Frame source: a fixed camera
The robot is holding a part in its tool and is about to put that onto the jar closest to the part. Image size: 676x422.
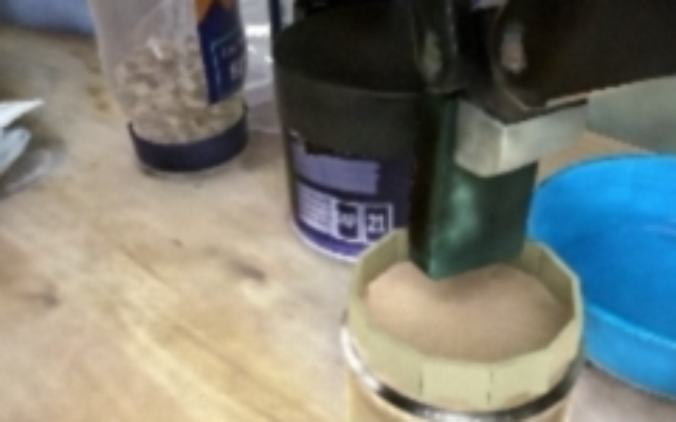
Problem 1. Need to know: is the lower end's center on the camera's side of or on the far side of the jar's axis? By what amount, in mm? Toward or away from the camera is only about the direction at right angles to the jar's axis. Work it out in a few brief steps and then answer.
Lower end at [397, 100], jar at [463, 284]
Gap along the axis ≈ 26.6 mm
Pushed straight on, it lands at [394, 209]
Its miss has a component of 70.4 px away from the camera
Scale that way ≈ 2.87 px/mm
Offset = 70.4 / 2.87 = 24.5 mm
Answer: far side, 24.5 mm
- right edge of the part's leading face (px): [524, 106]
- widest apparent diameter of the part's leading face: 250 px
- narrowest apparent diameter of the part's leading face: 108 px
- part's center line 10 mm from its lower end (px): [398, 54]
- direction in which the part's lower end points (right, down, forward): [0.03, 0.85, 0.53]
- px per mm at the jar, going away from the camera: 3.3
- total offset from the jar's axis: 28.6 mm
